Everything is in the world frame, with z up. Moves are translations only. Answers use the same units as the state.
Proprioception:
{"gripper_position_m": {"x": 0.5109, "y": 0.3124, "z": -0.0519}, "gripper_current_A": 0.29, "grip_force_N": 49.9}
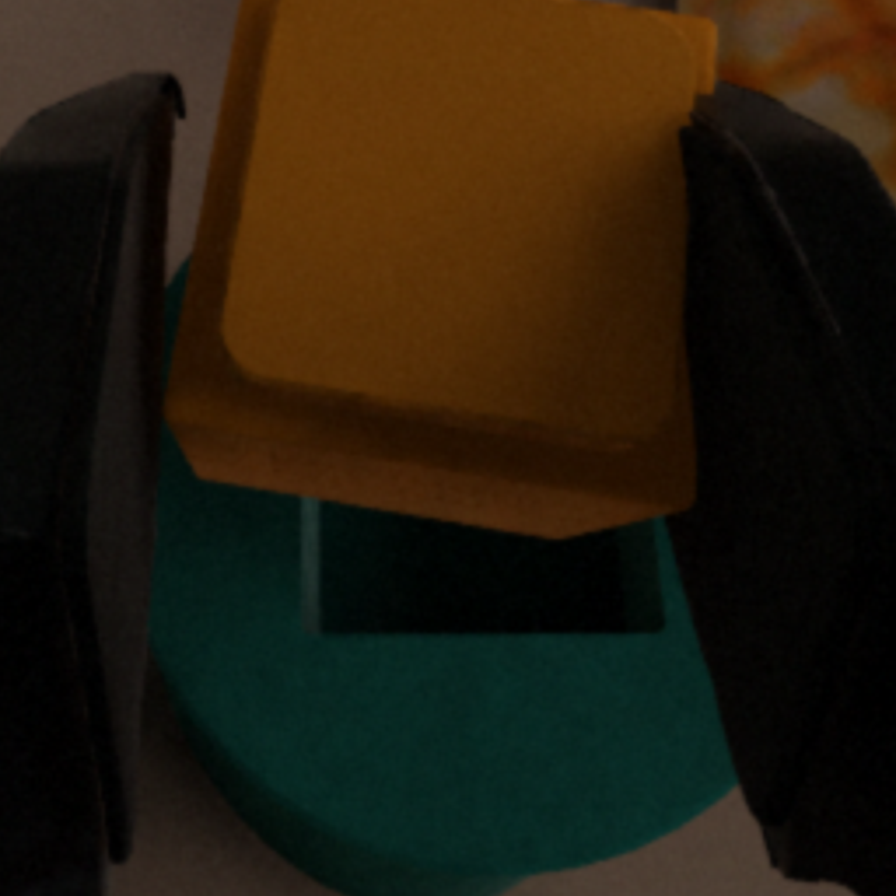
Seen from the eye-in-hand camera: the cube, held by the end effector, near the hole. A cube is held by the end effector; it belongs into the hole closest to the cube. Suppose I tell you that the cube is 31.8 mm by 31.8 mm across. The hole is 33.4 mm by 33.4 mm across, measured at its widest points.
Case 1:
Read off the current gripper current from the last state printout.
0.29 A
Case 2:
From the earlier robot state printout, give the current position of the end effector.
{"x": 0.5109, "y": 0.3124, "z": -0.0519}
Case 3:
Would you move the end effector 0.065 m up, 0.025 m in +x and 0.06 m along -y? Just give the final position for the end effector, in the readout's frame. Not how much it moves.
{"x": 0.5359, "y": 0.2524, "z": 0.0131}
